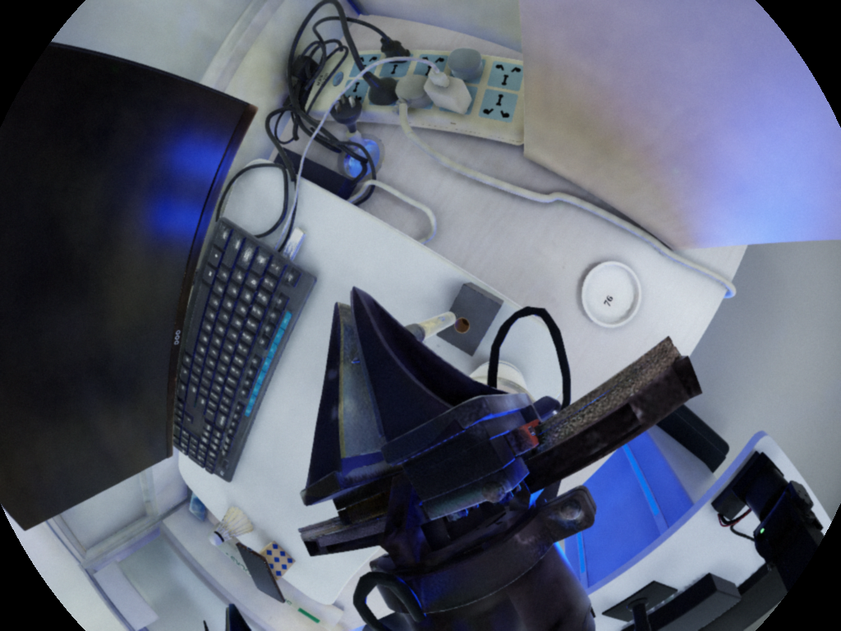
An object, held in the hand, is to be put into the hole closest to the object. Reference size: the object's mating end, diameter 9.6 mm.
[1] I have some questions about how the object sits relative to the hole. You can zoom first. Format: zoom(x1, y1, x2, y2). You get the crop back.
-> zoom(410, 260, 510, 360)
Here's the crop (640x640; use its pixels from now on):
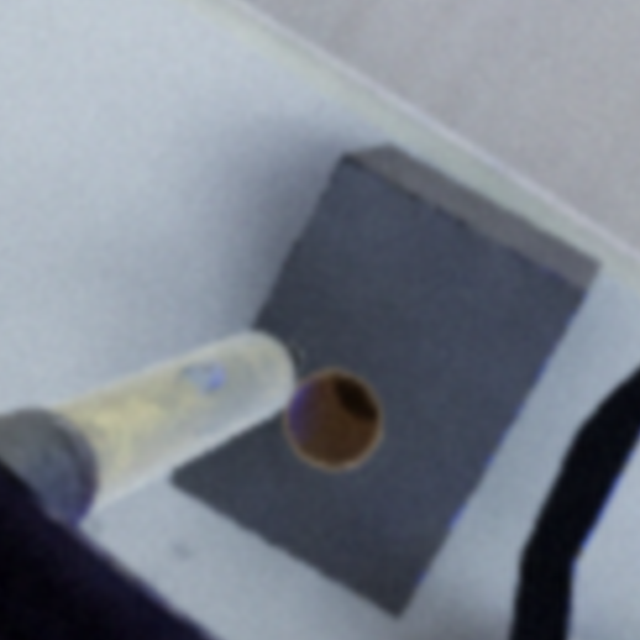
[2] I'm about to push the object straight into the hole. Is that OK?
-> Not yet. Swing the object's back end 3° right, pivoting on its leading end. Move the object 5.1 mm right and 7.7 mm toward the bottom of the picture. Then push it straight in.
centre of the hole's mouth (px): [333, 420]
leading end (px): [278, 364]
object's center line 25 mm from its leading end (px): [219, 391]
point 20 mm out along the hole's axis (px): [301, 450]
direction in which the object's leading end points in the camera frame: [0.34, -0.11, 0.93]
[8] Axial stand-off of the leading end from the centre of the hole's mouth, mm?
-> Unclear from nearly end-on: roughly 0 to 19 mm. A side view would settle it.
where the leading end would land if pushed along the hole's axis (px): [292, 354]
